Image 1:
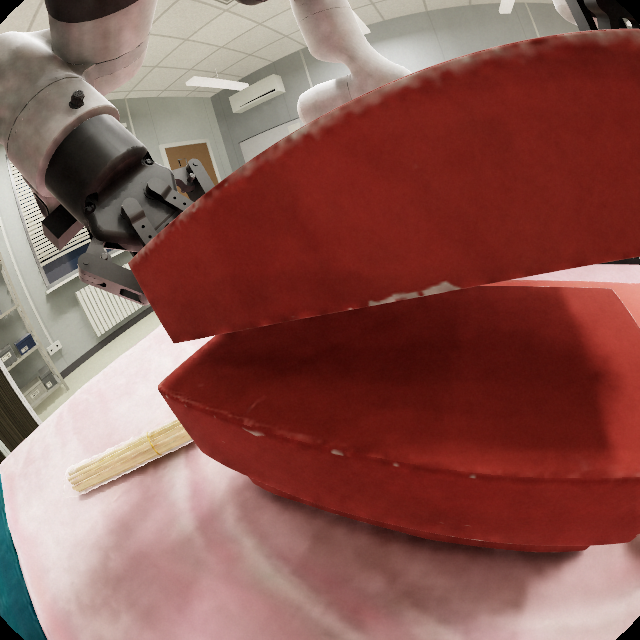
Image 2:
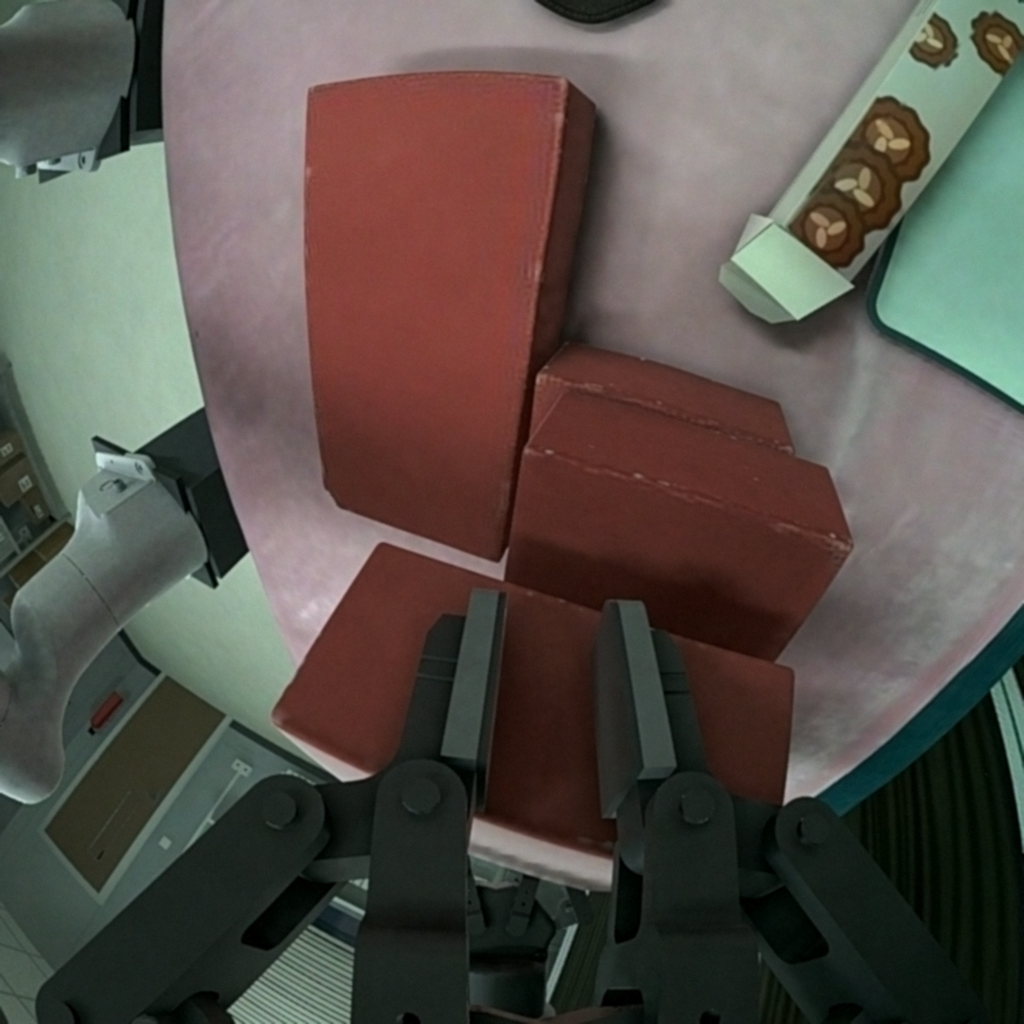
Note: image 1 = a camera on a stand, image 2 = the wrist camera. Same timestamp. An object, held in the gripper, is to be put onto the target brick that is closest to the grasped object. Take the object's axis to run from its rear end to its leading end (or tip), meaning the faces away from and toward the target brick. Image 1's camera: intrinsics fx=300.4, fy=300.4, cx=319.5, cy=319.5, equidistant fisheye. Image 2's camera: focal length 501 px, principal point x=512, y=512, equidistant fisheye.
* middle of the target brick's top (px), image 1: x=397, y=340
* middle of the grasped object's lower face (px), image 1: x=397, y=250
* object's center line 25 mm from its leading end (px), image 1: x=377, y=198
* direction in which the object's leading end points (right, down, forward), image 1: [0.41, 0.84, 0.35]
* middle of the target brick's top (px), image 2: x=608, y=696
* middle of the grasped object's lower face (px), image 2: x=545, y=744
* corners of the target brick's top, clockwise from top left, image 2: x=510, y=443, x=858, y=546, x=649, y=808, x=478, y=754
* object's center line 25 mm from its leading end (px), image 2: x=527, y=795
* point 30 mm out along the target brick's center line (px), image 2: x=593, y=749
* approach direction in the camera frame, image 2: [0.33, -0.56, 0.76]
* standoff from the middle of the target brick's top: 34.9 mm
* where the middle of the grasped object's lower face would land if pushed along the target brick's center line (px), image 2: x=566, y=683
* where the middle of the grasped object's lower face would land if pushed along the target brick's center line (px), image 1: x=408, y=317

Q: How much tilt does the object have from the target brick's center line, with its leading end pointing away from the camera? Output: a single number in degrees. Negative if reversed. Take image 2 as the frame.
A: -10.1

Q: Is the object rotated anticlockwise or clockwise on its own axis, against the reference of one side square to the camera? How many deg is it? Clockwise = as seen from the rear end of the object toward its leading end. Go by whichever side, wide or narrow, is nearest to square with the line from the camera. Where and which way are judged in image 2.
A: 0.1 deg clockwise

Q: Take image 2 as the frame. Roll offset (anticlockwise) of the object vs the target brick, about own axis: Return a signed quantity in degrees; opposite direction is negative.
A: +0.2

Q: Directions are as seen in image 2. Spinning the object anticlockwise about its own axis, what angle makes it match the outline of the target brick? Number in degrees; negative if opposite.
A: -0.2

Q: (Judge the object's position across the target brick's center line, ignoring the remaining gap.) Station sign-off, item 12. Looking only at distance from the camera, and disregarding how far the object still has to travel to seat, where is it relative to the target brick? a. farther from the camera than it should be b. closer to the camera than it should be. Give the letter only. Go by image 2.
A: b

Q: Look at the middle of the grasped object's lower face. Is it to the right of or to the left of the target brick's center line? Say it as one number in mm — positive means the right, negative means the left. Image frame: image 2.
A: -20.9
